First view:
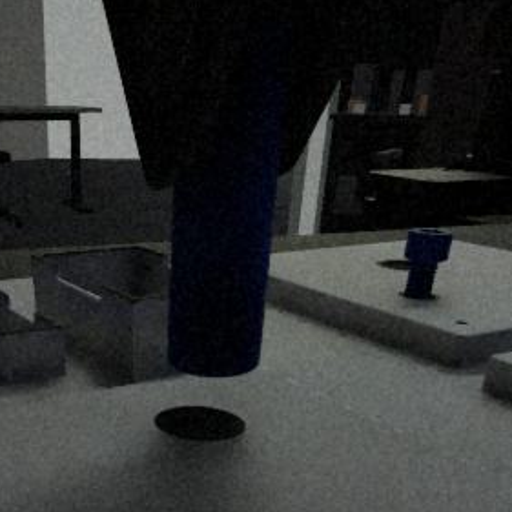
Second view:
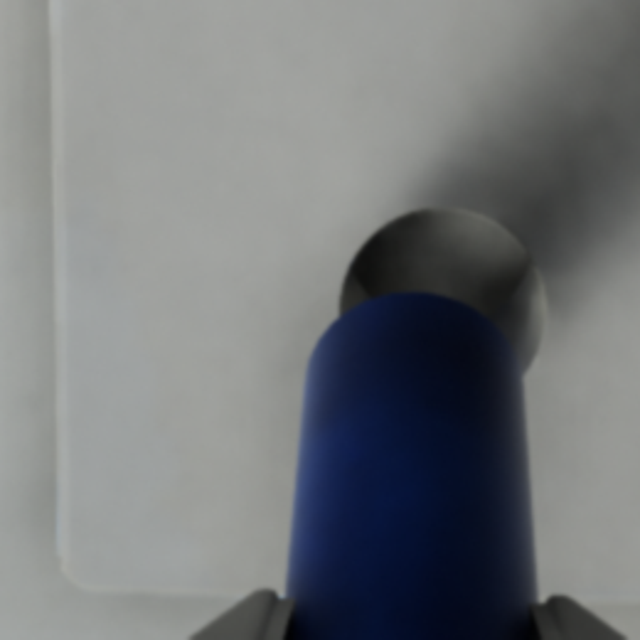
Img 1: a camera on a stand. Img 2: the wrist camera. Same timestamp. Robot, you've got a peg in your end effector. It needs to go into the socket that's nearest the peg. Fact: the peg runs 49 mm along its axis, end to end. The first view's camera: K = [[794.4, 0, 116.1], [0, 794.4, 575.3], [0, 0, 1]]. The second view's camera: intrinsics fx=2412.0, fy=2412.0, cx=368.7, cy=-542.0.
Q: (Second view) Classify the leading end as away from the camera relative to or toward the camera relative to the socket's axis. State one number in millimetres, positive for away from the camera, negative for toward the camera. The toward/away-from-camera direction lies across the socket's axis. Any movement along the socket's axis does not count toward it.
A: 0.2
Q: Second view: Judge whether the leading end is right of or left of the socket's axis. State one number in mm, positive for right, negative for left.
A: -1.8
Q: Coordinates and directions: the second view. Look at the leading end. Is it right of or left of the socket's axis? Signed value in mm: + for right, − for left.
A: -1.8
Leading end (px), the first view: (212, 364)
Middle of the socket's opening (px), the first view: (200, 422)
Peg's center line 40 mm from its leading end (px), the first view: (231, 94)
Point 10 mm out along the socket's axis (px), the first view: (204, 366)
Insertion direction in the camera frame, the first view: [0.00, 0.85, 0.53]
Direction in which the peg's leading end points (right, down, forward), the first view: [0.00, 0.84, 0.54]
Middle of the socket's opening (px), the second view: (439, 312)
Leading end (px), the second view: (414, 387)
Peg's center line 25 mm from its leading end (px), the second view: (412, 602)
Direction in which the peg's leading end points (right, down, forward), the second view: [0.02, -0.16, 0.99]
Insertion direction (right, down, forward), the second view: [0.03, -0.17, 0.99]
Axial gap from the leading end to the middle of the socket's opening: 10.2 mm
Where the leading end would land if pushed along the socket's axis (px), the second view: (415, 314)
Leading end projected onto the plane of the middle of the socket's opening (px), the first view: (208, 420)
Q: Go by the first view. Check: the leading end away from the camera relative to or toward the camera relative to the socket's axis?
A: Away
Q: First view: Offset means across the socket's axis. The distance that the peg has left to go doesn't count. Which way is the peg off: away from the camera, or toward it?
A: away
